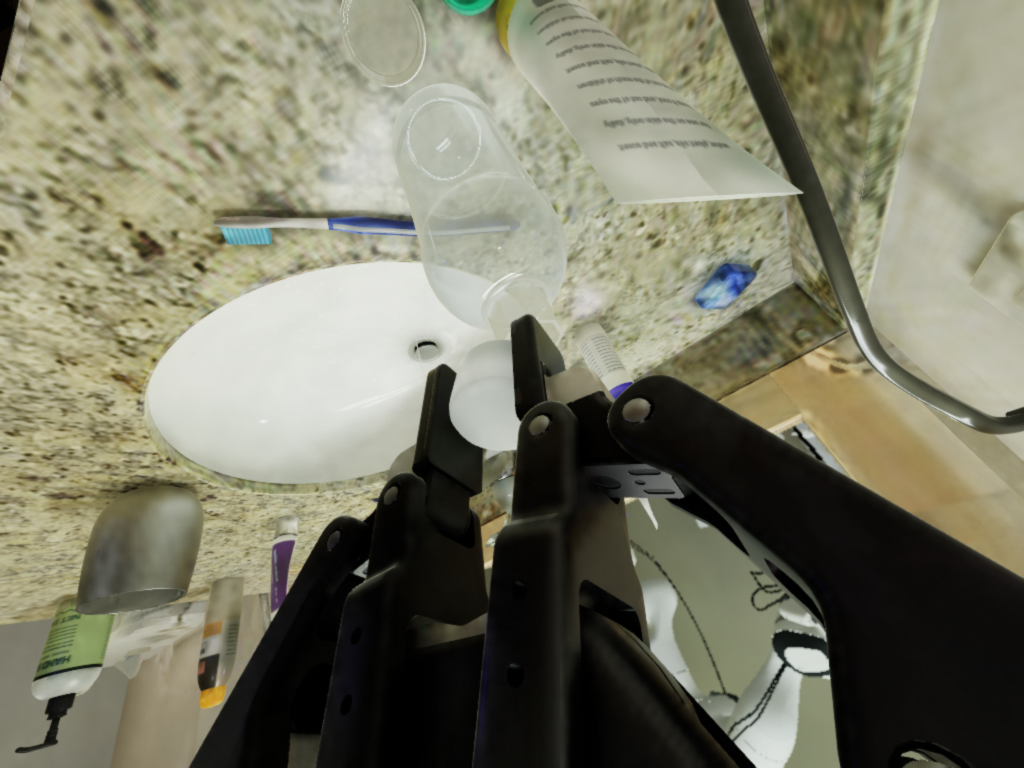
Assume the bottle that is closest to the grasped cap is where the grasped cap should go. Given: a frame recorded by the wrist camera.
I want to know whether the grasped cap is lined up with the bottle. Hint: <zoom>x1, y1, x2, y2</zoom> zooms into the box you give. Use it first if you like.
<zoom>340, 230, 610, 500</zoom>
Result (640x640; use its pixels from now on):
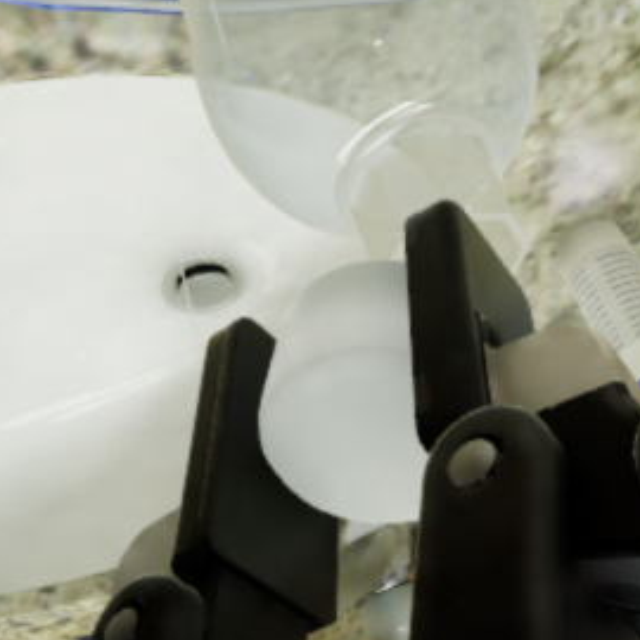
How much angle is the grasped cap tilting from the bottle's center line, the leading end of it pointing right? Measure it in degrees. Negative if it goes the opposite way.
13
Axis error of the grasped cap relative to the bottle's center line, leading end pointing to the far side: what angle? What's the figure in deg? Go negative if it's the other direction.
25
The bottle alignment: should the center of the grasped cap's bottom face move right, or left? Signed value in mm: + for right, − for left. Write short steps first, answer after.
Leading end at (386, 353), bottle at (456, 267)
Gap along the axis ≈ 14.3 mm
Pushed straight on, it lands at (359, 274)
Its miss has a component of 93.4 px left
Scale that way ≈ 6.85 px/mm
Offset = 93.4 / 6.85 = 13.6 mm
Answer: 13.6
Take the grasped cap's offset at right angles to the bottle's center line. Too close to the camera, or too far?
Too close.
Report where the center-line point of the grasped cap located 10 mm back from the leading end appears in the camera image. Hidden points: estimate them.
(380, 399)
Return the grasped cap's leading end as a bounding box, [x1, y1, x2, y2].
[279, 259, 493, 435]
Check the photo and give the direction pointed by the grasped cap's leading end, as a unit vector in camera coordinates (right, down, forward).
[0.05, -0.59, 0.81]
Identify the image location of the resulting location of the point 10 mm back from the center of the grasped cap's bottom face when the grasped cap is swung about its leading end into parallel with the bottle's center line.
(407, 415)
